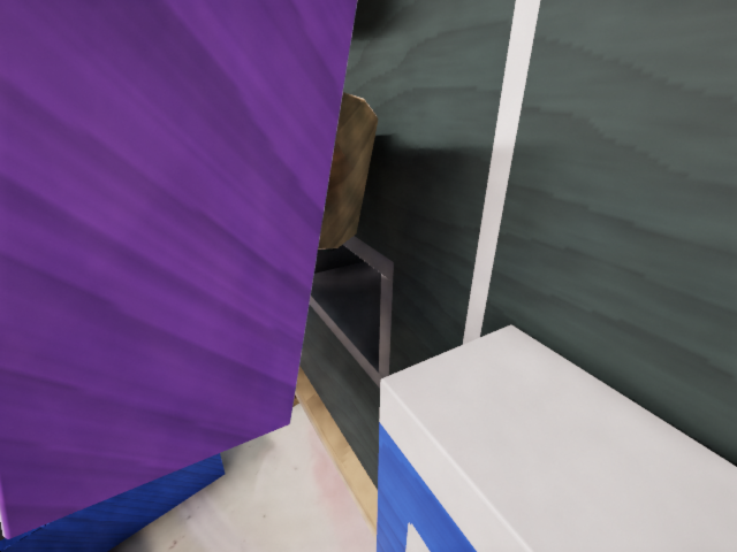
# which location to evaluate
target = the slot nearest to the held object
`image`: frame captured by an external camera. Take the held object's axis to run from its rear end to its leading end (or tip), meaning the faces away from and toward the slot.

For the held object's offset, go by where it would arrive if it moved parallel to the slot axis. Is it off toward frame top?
Yes

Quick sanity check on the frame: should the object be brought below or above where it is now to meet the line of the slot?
Below

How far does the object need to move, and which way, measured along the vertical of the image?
23.1 mm toward the bottom

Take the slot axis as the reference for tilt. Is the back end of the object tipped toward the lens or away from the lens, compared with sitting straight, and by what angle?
Toward the lens, 15°

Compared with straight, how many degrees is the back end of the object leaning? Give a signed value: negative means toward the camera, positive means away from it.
-15°

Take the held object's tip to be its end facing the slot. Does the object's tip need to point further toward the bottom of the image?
No

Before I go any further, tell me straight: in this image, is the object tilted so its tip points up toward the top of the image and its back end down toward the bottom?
No

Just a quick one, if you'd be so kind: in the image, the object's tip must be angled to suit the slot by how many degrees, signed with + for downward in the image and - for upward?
-9°

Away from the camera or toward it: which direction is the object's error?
Toward the camera.

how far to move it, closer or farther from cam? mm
farther, 15.6 mm

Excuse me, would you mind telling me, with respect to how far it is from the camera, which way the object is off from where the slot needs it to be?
Too near the camera
